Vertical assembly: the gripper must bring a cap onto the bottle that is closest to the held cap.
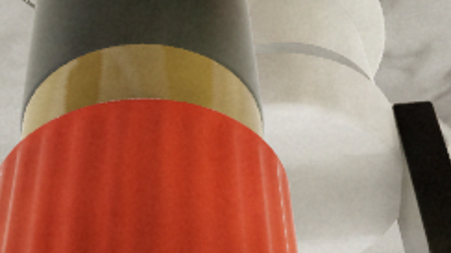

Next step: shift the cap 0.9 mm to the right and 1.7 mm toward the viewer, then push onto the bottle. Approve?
Not yet. Swing the cap's back end 4 degrees to the right, pivoting on its leading end. Then make that move, and slide it straight on.
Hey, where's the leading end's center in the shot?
(273, 146)
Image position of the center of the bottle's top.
(275, 128)
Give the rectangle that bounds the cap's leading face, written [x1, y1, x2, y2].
[147, 50, 398, 223]
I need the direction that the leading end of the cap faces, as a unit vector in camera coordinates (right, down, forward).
[-0.05, -0.71, 0.70]
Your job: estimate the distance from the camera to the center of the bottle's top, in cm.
15.9 cm
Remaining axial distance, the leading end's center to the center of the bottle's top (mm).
3.0 mm
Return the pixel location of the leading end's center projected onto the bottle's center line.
(277, 139)
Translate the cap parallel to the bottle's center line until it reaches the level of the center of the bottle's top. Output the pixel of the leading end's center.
(271, 135)
